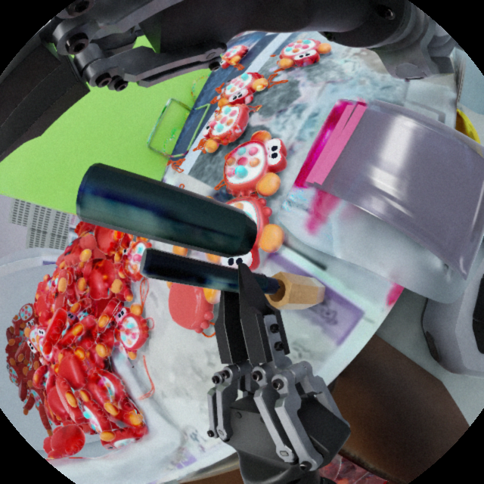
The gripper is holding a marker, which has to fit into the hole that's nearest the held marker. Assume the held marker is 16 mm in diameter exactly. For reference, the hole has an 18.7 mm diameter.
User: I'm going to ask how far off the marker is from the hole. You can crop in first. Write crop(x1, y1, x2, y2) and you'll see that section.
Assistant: crop(210, 240, 330, 360)
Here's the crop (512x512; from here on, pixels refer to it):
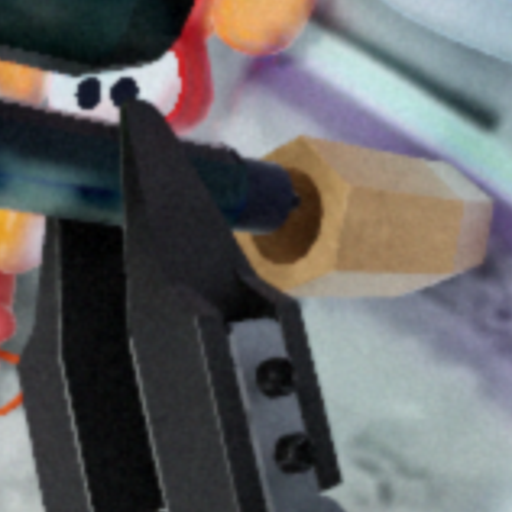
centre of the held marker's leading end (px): (297, 202)
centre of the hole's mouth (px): (284, 216)
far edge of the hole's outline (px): (249, 211)
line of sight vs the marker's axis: 40.6°
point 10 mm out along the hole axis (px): (246, 211)
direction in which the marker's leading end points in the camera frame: [0.77, 0.25, 0.59]
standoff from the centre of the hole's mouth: 2.1 mm
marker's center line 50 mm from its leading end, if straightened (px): (65, 169)
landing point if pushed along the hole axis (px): (305, 203)
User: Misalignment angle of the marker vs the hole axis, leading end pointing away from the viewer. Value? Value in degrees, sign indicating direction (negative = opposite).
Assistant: 1.2
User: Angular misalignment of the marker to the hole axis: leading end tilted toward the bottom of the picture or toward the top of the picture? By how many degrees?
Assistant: down, 0.8°
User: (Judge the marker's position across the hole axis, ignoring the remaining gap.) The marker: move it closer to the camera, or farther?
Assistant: Farther
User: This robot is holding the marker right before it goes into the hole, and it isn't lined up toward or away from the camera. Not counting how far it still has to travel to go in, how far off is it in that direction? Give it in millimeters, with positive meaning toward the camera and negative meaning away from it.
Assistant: +4.6 mm
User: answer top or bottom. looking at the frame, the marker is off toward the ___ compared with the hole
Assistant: top
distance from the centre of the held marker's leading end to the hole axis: 5.4 mm
